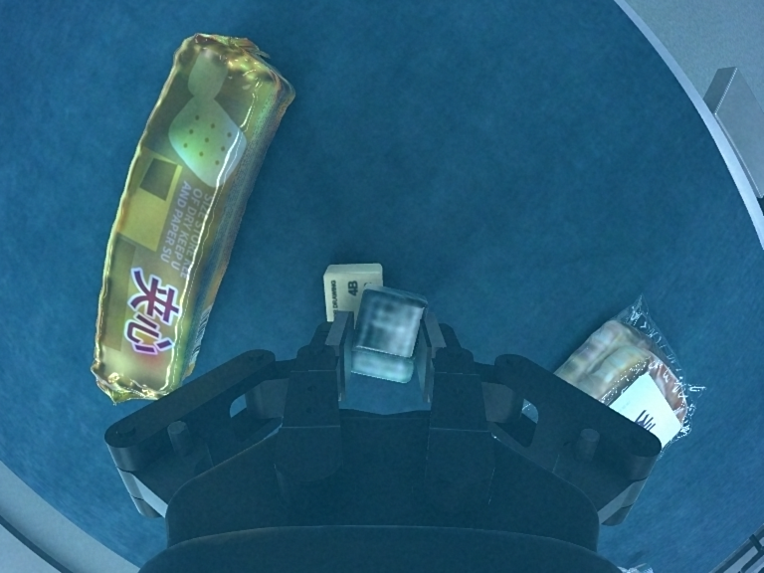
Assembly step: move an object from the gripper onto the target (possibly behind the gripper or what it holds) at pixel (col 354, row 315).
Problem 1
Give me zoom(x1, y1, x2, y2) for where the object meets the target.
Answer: zoom(290, 230, 500, 440)
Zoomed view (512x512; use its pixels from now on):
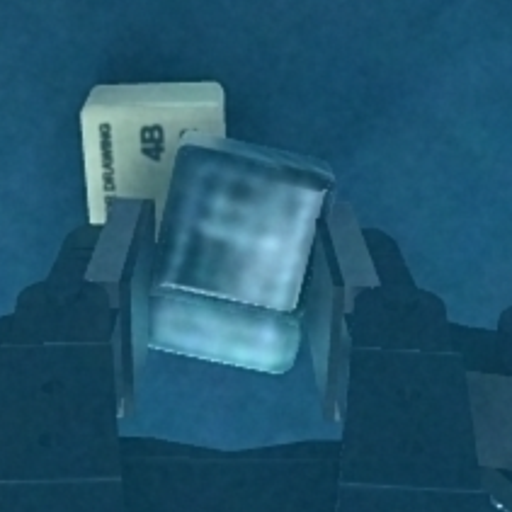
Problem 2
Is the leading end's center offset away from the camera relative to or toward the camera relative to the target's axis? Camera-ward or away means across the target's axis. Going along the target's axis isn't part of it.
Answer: away
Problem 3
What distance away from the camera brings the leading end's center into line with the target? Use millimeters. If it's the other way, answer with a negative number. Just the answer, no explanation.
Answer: -1.9
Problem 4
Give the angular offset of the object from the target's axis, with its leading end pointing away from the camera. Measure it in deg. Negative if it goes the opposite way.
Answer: 9
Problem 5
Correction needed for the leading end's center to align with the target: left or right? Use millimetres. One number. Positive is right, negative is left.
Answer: -14.8
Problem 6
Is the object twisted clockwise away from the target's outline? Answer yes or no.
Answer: Yes
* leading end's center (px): [235, 237]
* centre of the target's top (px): [156, 208]
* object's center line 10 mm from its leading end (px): [235, 254]
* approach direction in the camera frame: [0.00, -0.33, 0.94]
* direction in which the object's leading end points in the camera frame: [0.01, -0.18, 0.98]
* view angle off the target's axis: 24°
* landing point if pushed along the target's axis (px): [234, 223]
